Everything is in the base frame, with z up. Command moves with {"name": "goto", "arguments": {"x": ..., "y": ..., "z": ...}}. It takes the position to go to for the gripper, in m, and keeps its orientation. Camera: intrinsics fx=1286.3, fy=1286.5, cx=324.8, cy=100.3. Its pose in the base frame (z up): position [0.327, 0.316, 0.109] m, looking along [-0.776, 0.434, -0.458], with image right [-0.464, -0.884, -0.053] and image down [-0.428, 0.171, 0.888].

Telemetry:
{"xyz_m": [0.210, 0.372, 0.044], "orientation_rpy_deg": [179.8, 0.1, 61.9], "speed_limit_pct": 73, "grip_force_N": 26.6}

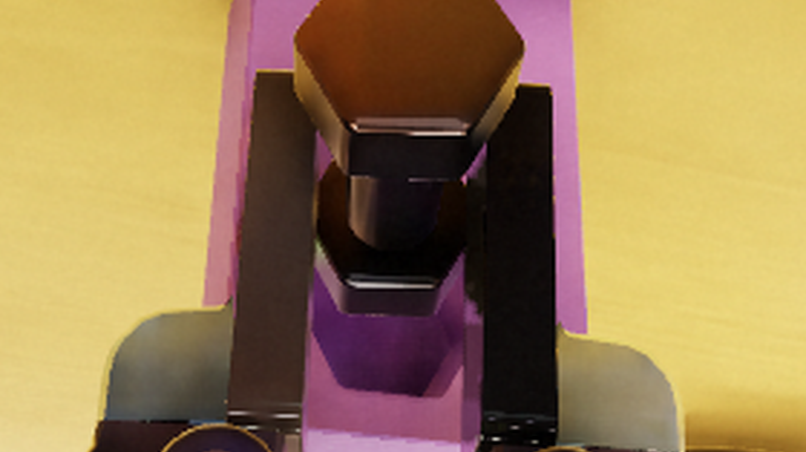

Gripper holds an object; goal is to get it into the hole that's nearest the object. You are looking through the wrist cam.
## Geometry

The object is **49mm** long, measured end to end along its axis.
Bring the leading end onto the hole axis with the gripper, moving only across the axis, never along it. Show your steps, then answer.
Now at [0.210, 0.372, 0.044]
Move by [-0.003, -0.004, 0.002]
x: 0.210 - 0.003 = 0.207
y: 0.372 - 0.004 = 0.368
z: 0.044 + 0.002 = 0.046
So: {"name": "goto", "arguments": {"x": 0.207, "y": 0.368, "z": 0.046}}
